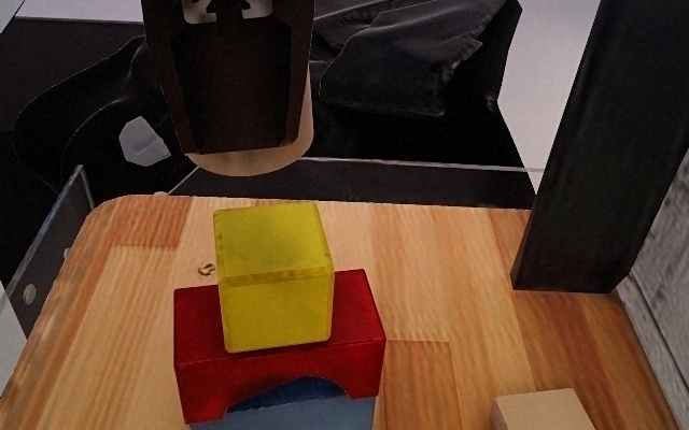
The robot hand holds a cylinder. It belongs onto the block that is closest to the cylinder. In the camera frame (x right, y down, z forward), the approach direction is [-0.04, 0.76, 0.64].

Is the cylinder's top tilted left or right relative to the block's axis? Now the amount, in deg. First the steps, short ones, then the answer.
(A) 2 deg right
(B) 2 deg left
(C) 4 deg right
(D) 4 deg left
Leading end at (250, 139)
10 mm back along its center line: (244, 100)
If it were straight, that would be at (247, 100)
The difference has a component of 3.4 px left
At about 4.65 px/mm, that's 3.4 / 4.65 = 0.7 mm
Its top leans asin(0.7 / 10) = 4° that way, so its leading end points right
So: D
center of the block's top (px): (271, 236)
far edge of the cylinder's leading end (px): (248, 106)
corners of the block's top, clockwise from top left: (212, 208), (315, 197), (335, 267), (219, 281)
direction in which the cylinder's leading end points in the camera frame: [0.03, 0.76, 0.65]
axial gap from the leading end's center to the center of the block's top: 32.2 mm
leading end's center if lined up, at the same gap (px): (266, 133)
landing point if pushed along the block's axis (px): (256, 243)
